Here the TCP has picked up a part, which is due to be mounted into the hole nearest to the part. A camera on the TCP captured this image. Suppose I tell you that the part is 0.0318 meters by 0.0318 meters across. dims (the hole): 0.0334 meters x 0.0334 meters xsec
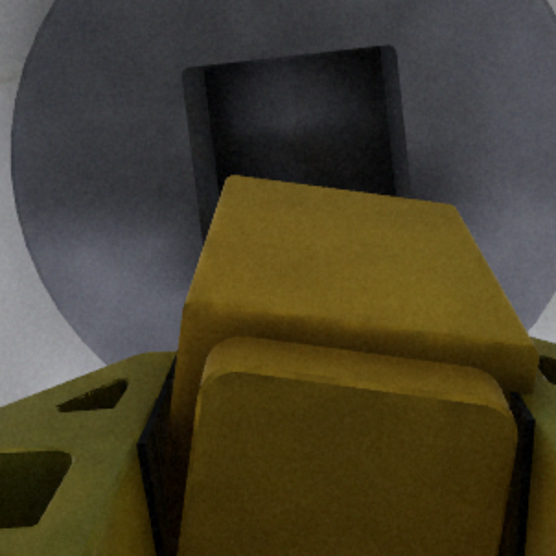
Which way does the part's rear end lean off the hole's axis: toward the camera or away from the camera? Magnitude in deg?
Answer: 1° away
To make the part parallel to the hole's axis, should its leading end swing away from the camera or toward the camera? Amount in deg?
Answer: 1° away
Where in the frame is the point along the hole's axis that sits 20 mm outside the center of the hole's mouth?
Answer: [300, 200]
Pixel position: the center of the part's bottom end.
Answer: [326, 300]
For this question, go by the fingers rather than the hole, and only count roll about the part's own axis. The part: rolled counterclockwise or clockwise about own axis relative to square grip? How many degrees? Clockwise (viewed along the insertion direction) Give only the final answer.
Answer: 10° clockwise
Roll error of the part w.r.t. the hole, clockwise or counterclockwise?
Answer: Clockwise
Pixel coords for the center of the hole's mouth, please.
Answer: [300, 162]
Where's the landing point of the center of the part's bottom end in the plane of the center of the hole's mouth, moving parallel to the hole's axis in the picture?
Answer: [322, 258]
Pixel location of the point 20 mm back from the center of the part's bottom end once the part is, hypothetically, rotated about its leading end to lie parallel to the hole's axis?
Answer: [332, 375]
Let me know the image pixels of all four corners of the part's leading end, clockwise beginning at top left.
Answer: [226, 173], [458, 204], [423, 423], [198, 392]
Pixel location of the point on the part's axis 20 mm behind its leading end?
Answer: [331, 379]
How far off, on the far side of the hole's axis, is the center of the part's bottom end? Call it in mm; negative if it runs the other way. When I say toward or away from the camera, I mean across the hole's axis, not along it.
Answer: 15.5
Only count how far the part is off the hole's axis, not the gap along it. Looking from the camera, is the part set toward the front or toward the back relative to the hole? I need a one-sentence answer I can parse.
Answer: It is set toward the back.
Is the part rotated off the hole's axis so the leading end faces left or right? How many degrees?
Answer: 1° right
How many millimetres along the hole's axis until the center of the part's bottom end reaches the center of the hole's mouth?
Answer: Unclear when looking along the axis: about 10 to 24 mm. A side view would settle it.
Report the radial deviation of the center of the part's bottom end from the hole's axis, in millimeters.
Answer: 15.8
